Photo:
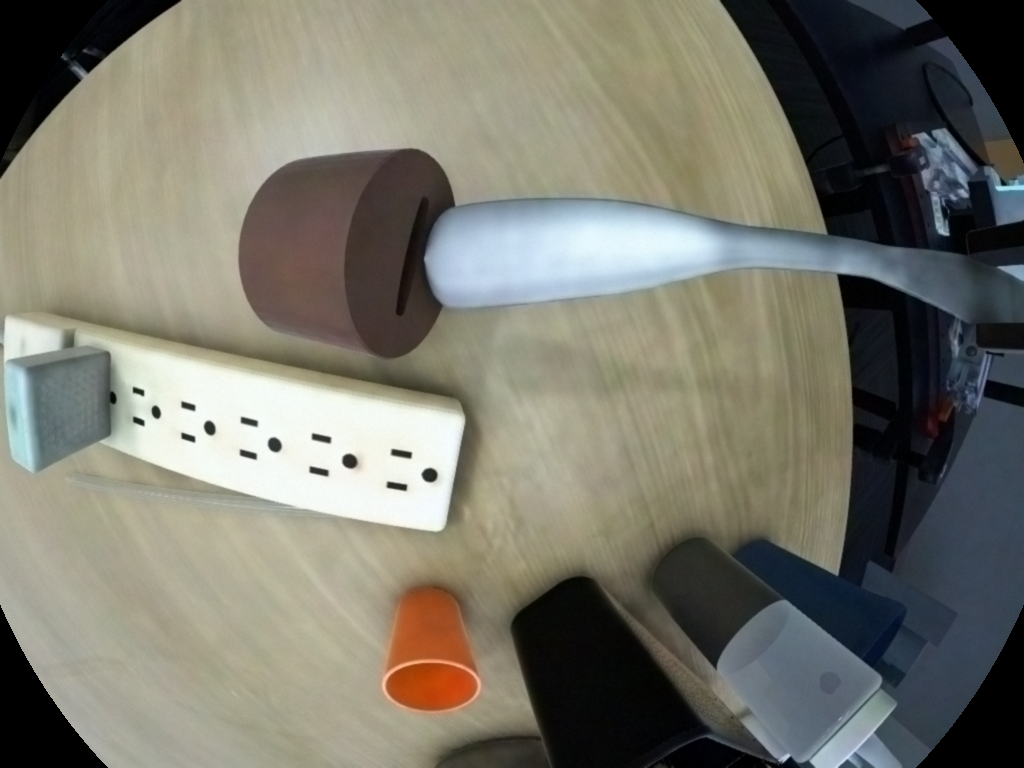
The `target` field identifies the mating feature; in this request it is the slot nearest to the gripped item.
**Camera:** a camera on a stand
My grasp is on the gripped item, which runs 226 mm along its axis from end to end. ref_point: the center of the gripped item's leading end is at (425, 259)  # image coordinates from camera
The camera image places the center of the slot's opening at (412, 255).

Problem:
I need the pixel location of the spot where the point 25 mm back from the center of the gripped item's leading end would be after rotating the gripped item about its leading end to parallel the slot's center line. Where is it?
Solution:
(541, 275)
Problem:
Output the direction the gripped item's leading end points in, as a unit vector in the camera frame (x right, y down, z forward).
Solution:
[-0.98, -0.01, 0.20]
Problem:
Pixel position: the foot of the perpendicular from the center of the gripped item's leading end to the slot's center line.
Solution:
(421, 256)
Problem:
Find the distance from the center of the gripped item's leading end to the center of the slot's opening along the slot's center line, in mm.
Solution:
2.1
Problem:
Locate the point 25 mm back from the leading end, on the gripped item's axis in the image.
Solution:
(544, 249)
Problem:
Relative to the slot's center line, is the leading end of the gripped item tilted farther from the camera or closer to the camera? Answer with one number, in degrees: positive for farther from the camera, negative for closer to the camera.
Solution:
-4.2
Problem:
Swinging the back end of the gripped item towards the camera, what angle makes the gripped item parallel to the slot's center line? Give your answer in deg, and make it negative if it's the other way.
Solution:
4.2
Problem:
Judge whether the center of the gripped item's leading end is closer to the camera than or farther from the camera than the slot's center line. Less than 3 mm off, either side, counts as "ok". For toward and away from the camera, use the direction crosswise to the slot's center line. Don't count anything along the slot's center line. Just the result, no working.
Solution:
ok
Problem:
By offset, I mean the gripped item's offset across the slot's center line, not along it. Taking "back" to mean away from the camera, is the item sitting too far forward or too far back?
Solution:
too far back
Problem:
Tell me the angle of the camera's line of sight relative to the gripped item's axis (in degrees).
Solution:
66.4
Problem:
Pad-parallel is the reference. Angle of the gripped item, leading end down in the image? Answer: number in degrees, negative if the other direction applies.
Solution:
0.1
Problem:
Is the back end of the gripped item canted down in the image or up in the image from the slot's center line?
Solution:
up
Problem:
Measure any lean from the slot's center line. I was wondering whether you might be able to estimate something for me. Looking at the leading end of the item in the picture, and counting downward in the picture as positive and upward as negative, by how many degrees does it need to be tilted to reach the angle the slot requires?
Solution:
-11.9°
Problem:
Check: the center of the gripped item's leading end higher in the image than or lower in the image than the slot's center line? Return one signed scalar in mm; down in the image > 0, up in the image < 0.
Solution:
0.5
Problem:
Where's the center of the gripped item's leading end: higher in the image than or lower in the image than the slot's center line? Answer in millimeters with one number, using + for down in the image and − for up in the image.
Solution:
0.5
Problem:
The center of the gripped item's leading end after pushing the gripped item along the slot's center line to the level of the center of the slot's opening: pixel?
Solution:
(417, 258)
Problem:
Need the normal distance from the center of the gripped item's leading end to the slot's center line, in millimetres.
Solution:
2.1
